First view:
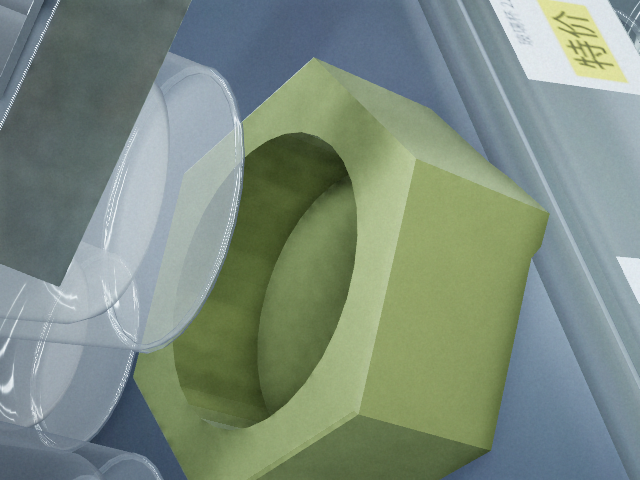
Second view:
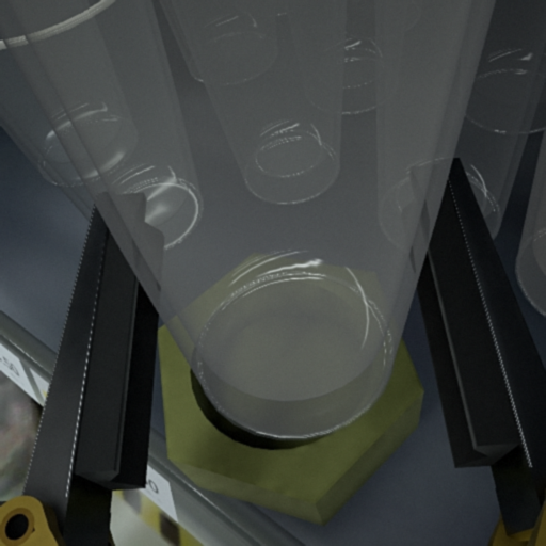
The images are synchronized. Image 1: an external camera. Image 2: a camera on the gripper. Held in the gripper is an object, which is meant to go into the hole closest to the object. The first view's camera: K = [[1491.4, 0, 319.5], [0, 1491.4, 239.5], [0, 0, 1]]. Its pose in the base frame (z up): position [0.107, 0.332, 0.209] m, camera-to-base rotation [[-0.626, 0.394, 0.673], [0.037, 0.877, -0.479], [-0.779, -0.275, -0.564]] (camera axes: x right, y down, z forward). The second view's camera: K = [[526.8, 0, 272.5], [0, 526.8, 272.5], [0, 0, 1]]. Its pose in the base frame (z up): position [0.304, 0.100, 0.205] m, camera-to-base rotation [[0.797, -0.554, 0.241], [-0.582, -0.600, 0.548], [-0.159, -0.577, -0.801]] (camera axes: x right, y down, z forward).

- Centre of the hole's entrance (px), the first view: (258, 278)
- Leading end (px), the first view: (175, 210)
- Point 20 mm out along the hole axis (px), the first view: (181, 253)
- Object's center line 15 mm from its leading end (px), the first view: (111, 194)
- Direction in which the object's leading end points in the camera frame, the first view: [0.83, 0.21, 0.51]
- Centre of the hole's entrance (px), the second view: (279, 357)
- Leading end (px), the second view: (294, 348)
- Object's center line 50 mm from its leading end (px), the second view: (280, 239)
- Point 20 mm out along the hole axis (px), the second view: (270, 329)
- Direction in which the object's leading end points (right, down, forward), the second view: [0.10, 0.65, 0.76]
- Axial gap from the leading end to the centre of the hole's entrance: 20.5 mm
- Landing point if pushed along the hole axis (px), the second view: (301, 375)
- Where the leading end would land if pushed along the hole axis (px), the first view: (253, 236)
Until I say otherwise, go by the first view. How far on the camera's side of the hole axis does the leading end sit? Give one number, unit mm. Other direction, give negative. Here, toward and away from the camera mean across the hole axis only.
-7.4
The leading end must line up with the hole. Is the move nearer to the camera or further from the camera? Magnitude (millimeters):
Nearer, 7.4 mm
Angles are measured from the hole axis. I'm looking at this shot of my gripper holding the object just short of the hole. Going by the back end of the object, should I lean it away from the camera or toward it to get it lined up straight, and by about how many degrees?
Toward the camera, 3.7°
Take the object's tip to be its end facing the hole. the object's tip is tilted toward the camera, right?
yes
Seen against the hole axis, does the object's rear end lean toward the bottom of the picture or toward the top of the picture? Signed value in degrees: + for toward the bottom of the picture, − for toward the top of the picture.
4.6
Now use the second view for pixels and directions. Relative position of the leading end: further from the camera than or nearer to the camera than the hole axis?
Nearer
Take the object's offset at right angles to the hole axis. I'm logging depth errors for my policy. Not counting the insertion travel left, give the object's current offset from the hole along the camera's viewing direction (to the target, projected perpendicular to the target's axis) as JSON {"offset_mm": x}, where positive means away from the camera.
{"offset_mm": -9.5}
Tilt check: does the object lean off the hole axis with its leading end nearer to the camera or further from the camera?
Nearer
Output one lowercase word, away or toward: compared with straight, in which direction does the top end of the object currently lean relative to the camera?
away
